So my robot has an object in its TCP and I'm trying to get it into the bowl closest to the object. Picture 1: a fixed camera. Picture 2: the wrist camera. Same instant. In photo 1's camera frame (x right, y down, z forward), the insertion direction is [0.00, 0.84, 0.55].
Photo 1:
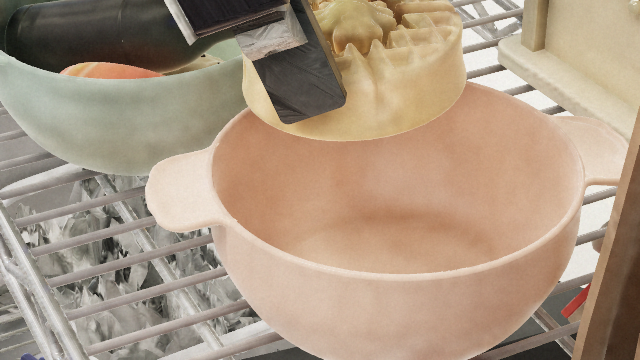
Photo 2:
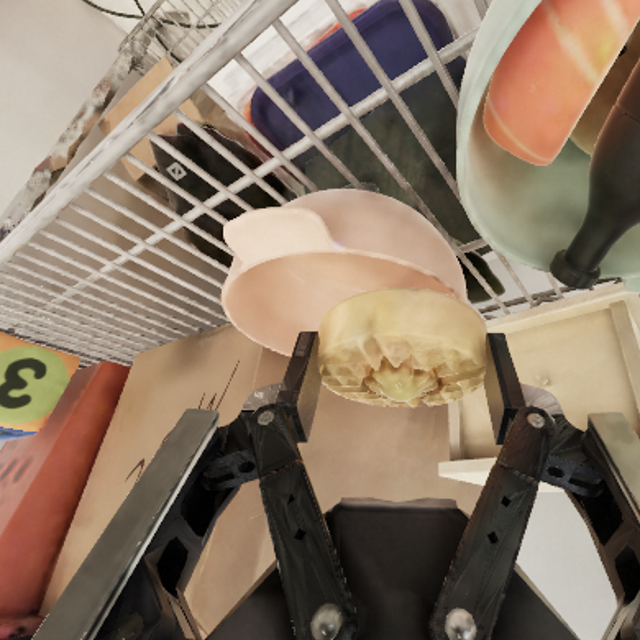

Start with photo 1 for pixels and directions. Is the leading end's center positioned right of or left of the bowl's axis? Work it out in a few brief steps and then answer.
Leading end at (354, 86), bowl at (394, 163)
Gap along the axis ≈ 11.5 mm
Pushed straight in, it lands at (354, 116)
Its miss has a component of 41.0 px left
Scale that way ≈ 3.11 px/mm
Offset = 41.0 / 3.11 = 13.2 mm
So: Left

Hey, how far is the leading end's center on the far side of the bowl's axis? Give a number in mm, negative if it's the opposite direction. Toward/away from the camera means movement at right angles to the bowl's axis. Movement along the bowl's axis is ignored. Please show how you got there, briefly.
Photo 1: leading end at (354, 86), bowl at (394, 163)
Photo 2: leading end at (402, 333), bowl at (348, 324)
Let g be the gap along the axis, d the offset away from photo 1's camera, and s the offset to the right in photo 1
s ≈ -13.2 mm
In photo 1 it looks 24.8 mm out along the axis: 0.84 g + 0.54 d + 0.01 s = 24.8
In photo 2 it looks 24.3 mm across the axis (right is positive): 0.97 d + 0.23 s = 24.3
Solving: g = 11.6 mm, d = 28.2 mm
So: 28.2

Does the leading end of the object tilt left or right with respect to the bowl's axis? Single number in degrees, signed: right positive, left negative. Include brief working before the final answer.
Leading end at (354, 86)
20 mm back along its center line: (350, 31)
If it were straight, that would be at (355, 31)
The difference has a component of 4.6 px left
At about 3.14 px/mm, that's 4.6 / 3.14 = 1.5 mm
Its back end leans asin(1.5 / 20) = 4° that way, so its leading end points right
So: 4

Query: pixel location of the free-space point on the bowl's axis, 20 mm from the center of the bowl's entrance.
(396, 108)

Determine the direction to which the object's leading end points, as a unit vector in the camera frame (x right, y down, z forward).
[0.08, 0.84, 0.54]

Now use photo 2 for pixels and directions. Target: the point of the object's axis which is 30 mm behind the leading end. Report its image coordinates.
(401, 397)

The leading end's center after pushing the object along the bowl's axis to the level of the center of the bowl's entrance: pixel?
(403, 311)
